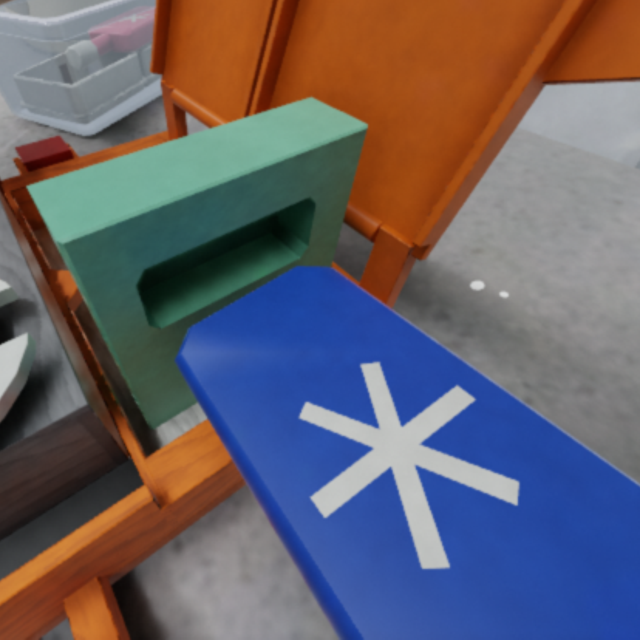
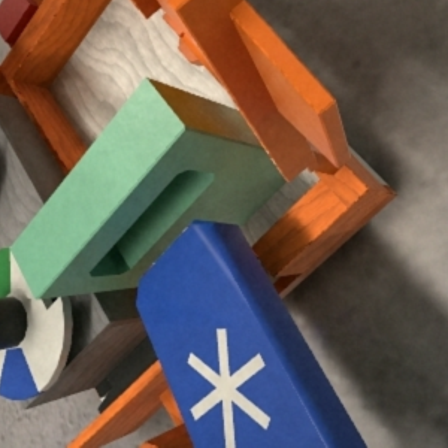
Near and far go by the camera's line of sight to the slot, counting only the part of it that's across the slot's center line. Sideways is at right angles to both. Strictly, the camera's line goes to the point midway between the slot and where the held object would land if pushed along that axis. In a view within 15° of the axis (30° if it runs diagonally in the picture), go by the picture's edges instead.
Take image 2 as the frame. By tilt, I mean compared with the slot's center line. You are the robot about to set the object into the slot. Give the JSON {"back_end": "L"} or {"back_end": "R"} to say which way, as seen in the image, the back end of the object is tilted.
{"back_end": "L"}
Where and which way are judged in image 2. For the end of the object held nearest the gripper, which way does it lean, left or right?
left
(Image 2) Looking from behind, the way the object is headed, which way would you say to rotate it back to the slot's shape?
Clockwise.
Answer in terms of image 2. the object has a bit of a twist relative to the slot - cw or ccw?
ccw
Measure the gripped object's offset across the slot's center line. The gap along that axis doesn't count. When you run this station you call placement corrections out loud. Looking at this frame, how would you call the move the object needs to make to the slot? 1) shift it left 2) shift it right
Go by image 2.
1
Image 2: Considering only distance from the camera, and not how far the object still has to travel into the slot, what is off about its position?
It is too far from the camera
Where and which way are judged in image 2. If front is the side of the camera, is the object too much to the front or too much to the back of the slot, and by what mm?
Too much to the back, 8 mm.
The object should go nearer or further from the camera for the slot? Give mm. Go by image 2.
Nearer, 8 mm.
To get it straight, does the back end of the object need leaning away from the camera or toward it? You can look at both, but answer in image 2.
Away from the camera
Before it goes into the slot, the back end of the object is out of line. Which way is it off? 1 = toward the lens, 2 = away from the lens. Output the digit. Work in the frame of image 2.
1
